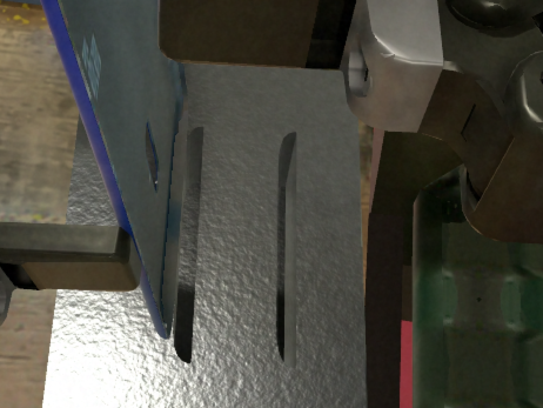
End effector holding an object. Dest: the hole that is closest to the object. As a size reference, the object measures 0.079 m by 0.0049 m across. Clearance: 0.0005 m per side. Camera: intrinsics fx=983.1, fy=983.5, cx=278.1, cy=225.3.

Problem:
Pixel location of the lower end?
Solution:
(173, 217)
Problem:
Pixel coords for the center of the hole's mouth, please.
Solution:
(188, 237)
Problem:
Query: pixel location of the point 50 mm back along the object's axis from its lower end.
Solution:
(153, 129)
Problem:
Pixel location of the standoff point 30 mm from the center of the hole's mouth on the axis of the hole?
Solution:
(189, 188)
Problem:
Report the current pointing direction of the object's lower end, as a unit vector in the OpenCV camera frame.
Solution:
[0.00, 0.42, 0.91]
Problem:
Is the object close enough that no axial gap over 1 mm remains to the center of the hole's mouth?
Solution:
No
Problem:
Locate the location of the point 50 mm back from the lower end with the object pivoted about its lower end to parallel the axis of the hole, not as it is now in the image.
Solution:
(173, 123)
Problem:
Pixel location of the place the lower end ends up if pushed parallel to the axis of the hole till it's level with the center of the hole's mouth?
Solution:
(173, 238)
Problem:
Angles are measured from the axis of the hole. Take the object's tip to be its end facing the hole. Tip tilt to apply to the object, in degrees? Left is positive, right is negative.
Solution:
+6°
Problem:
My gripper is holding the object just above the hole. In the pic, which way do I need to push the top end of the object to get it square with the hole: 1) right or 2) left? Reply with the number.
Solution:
1
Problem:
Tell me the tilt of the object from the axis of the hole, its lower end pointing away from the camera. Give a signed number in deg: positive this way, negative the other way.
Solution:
2
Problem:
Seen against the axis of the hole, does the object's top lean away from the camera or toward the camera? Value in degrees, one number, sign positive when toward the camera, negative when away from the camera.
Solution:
2
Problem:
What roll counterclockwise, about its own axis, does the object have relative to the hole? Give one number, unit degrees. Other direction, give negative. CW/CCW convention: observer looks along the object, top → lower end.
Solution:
-1
